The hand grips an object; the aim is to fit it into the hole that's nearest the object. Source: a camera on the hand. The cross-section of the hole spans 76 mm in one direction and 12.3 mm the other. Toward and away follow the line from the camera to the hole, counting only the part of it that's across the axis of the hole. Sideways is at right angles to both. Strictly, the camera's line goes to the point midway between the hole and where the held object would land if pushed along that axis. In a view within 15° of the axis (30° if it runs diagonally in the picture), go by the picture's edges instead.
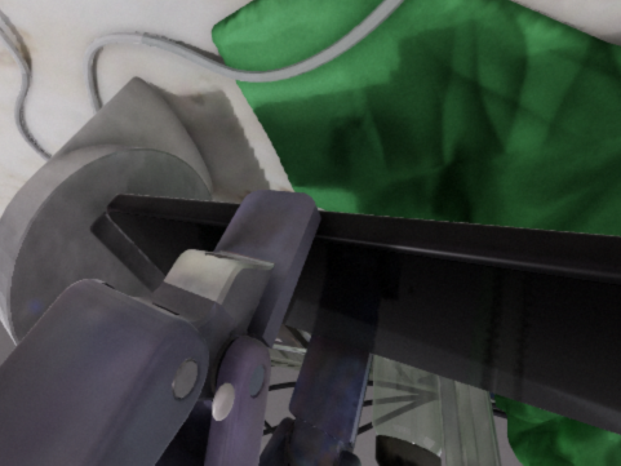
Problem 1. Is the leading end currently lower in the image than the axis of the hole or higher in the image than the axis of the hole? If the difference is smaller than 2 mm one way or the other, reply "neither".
Higher

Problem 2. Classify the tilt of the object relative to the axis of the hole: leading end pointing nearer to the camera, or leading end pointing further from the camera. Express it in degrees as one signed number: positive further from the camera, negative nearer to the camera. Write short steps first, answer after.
Leading end at (147, 245)
50 mm back along its center line: (226, 264)
If it were straight, that would be at (218, 280)
The difference has a component of 1.9 px further from the camera
At about 1.55 px/mm, that's 1.9 / 1.55 = 1.2 mm
Its tail end leans asin(1.2 / 50) = 1° that way, so its leading end points nearer to the camera
Answer: -1

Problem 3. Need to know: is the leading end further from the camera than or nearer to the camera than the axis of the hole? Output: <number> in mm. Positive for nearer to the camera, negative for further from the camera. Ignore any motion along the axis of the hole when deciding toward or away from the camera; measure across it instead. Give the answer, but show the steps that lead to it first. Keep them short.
Leading end at (147, 245), hole at (138, 262)
Gap along the axis ≈ 17.9 mm
Pushed straight in, it lands at (128, 236)
Its miss has a component of 21.3 px nearer to the camera
Scale that way ≈ 1.45 px/mm
Offset = 21.3 / 1.45 = 14.7 mm
Answer: 14.7

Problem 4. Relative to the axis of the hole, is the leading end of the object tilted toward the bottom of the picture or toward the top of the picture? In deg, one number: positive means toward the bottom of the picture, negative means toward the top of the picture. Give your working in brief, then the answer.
Leading end at (147, 245)
50 mm back along its center line: (226, 264)
If it were straight, that would be at (218, 280)
The difference has a component of 18.1 px toward the top of the picture
At about 2.58 px/mm, that's 18.1 / 2.58 = 7.0 mm
Its tail end leans asin(7.0 / 50) = 8° that way, so its leading end points toward the bottom of the picture
Answer: 8
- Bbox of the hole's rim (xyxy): [87, 209, 178, 305]
